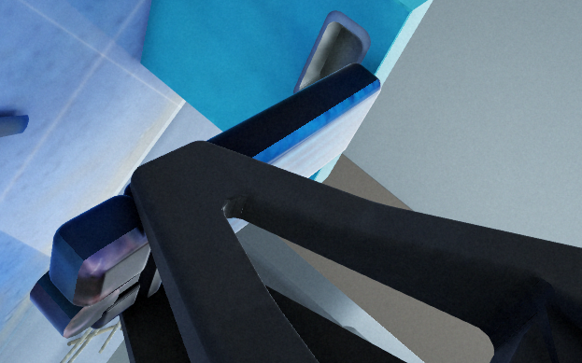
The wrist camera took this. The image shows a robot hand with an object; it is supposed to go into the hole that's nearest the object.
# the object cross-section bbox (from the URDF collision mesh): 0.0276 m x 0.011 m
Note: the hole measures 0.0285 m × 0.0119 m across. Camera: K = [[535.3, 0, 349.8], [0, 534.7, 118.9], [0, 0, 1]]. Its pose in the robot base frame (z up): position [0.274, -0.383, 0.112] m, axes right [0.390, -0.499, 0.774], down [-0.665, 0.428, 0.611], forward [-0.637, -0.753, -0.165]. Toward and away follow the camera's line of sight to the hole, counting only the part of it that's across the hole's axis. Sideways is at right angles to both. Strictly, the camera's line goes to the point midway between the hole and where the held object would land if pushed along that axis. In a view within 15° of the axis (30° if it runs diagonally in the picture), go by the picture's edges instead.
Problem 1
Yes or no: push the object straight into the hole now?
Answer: No. Swing the object's back end 4° down in the image, pivoting on its leading end. Move the object 11.8 mm up in the image and 1.7 mm farther from the camera. Then slide it straight in.

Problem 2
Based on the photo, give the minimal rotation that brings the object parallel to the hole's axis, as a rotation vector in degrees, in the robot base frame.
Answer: [3, 0, 3]

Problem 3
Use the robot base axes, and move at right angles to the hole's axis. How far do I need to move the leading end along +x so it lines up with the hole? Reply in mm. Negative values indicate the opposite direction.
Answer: 2.3

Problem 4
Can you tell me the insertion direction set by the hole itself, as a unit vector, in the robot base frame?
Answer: [0.00, -1.00, 0.00]

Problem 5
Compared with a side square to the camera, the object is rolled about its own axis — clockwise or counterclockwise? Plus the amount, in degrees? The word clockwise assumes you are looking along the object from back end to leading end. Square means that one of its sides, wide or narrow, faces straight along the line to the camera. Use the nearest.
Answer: counterclockwise, 22°

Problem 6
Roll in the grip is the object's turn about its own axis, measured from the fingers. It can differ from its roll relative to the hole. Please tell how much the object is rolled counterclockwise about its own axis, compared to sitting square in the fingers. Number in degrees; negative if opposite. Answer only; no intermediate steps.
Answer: -3

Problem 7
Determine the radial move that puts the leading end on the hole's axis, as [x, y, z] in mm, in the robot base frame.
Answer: [2.3, 0.0, -11.7]
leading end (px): [351, 106]
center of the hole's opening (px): [329, 69]
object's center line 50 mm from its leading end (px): [221, 190]
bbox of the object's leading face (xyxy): [319, 57, 387, 150]
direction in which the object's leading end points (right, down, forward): [0.52, -0.36, 0.77]
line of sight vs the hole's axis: 40°
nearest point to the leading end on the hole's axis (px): [321, 74]
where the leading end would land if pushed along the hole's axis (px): [358, 100]
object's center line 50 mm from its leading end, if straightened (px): [228, 206]
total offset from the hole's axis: 11.9 mm
